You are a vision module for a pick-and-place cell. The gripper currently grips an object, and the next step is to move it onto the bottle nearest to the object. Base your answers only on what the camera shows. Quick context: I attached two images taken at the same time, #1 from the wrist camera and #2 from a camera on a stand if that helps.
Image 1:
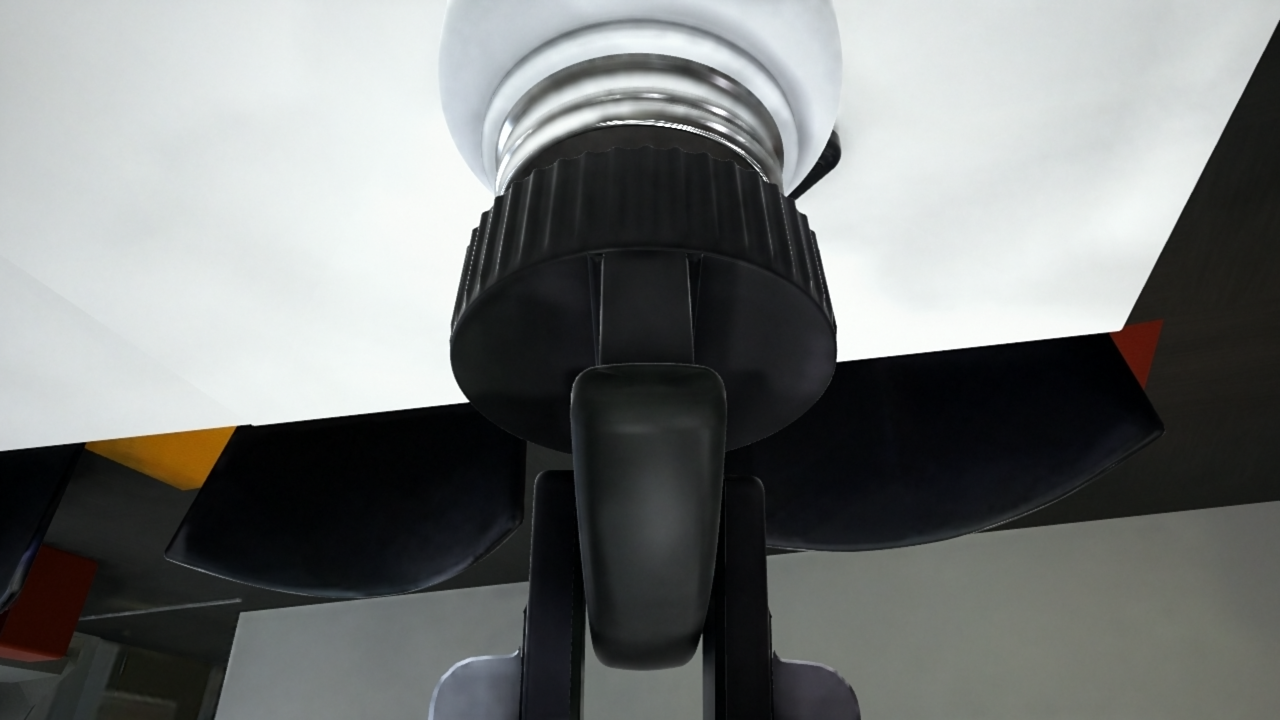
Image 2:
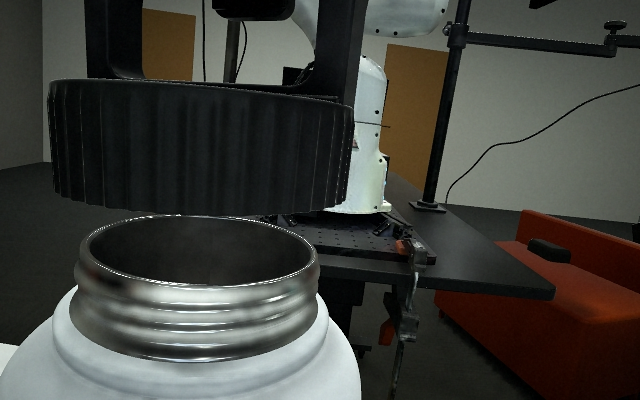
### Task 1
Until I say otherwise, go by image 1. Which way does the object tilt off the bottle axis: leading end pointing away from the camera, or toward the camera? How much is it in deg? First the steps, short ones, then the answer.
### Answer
Leading end at (642,280)
50 mm back along its center line: (644,521)
If it were straight, that would be at (641,528)
The difference has a component of 6.4 px toward the camera
At about 2.06 px/mm, that's 6.4 / 2.06 = 3.1 mm
Its rear end leans asin(3.1 / 50) = 4° that way, so its leading end points away from the camera
So: Away, 4°

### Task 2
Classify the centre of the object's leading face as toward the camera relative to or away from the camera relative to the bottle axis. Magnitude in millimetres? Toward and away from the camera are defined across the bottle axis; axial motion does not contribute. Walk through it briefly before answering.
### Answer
Image 1: leading end at (642,280), bottle at (638,227)
Image 2: leading end at (212,188), bottle at (207,240)
Let g be the gap along the axis, d the offset away from image 1's camera, and s the offset to the right in image 1
s ≈ 1.0 mm
In image 1 it looks 10.1 mm out along the axis: 0.77 g + 0.64 d = 10.1
In image 2 it looks 13.2 mm out along the axis: 0.95 g - 0.16 d + 0.26 s = 13.2
Solving: g = 13.5 mm, d = -0.5 mm
So: Toward, 0.5 mm

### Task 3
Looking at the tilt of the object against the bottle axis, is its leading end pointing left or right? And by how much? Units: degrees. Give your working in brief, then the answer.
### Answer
Leading end at (642,280)
50 mm back along its center line: (644,521)
If it were straight, that would be at (641,528)
The difference has a component of 2.9 px right
At about 6.19 px/mm, that's 2.9 / 6.19 = 0.5 mm
Its rear end leans asin(0.5 / 50) = 1° that way, so its leading end points left
So: Left, 1°
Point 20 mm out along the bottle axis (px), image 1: (637,309)
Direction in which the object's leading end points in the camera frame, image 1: [0.00, -0.83, 0.56]
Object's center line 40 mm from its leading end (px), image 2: (217,22)
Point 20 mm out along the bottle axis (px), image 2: (214,164)
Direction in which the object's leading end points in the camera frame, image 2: [-0.07, 0.98, 0.16]
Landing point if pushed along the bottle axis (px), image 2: (208,239)
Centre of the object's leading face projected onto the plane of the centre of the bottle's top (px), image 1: (643,226)

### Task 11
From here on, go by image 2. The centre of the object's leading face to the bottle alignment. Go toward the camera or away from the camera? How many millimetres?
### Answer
Toward, 1.0 mm

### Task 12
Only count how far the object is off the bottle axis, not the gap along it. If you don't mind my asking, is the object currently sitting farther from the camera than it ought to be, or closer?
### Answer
farther
